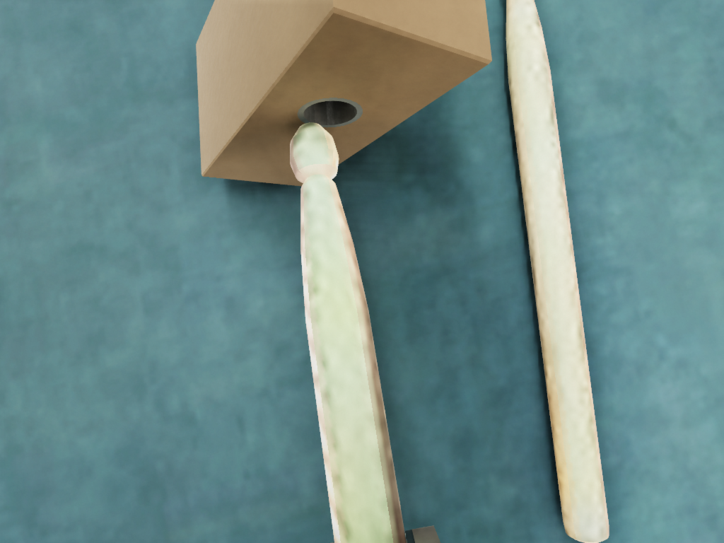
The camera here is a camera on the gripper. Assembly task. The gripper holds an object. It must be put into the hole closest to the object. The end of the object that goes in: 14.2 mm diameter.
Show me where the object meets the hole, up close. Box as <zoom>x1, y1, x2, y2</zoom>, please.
<zoom>180, 40, 440, 300</zoom>
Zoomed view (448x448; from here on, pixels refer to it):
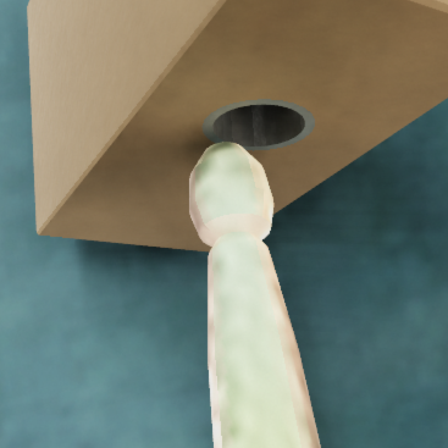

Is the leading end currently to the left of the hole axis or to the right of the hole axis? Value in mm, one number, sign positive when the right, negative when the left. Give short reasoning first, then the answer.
Leading end at (222, 145), hole at (259, 126)
Gap along the axis ≈ 1.4 mm
Pushed straight in, it lands at (222, 137)
Its miss has a component of 37.6 px to the left
Scale that way ≈ 6.05 px/mm
Offset = 37.6 / 6.05 = 6.2 mm
Answer: -6.2

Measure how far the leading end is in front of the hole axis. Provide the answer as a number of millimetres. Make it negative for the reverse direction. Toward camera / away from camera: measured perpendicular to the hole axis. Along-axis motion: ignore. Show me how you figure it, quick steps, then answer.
Leading end at (222, 145), hole at (259, 126)
Gap along the axis ≈ 1.4 mm
Pushed straight in, it lands at (222, 137)
Its miss has a component of 9.2 px away from the viewer
Scale that way ≈ 2.69 px/mm
Offset = 9.2 / 2.69 = 3.4 mm
Answer: -3.4

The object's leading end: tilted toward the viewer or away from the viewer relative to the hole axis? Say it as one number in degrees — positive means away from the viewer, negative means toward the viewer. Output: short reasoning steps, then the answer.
If it were straight, the object would be seen about 66° from end-on
It's seen about 56° from end-on
Its tail end leans 66 - 56 = 10° toward the viewer, so its leading end points away from the viewer
Answer: 10

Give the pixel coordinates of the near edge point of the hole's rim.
(258, 104)

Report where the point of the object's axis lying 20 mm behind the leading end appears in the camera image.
(238, 253)

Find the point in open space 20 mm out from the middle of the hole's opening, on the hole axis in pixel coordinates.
(267, 245)

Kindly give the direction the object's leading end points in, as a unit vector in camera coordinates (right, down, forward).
[-0.16, -0.95, 0.27]

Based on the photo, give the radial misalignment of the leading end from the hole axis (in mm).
7.1
